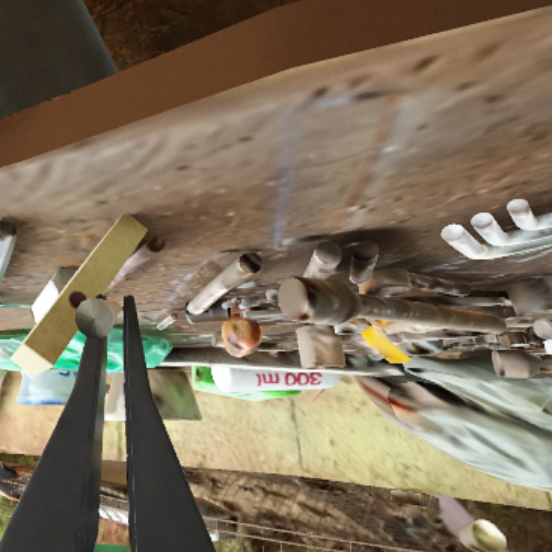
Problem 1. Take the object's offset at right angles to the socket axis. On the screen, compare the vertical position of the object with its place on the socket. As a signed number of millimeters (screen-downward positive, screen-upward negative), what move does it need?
-3.1 mm
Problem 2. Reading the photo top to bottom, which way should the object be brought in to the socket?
Toward the top
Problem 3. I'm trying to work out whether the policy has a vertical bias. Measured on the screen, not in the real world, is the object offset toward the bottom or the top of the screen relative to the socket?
Bottom
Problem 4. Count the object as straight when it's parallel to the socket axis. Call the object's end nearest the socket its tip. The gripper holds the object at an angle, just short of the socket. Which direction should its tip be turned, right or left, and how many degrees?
Left, 22.1 degrees
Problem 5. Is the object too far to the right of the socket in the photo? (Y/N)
Y
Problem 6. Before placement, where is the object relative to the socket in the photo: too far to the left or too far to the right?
It's too far to the right.
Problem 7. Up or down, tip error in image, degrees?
Up 16.0°
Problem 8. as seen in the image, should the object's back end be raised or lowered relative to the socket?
it should be raised.
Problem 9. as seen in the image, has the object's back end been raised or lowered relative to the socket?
it's been lowered.
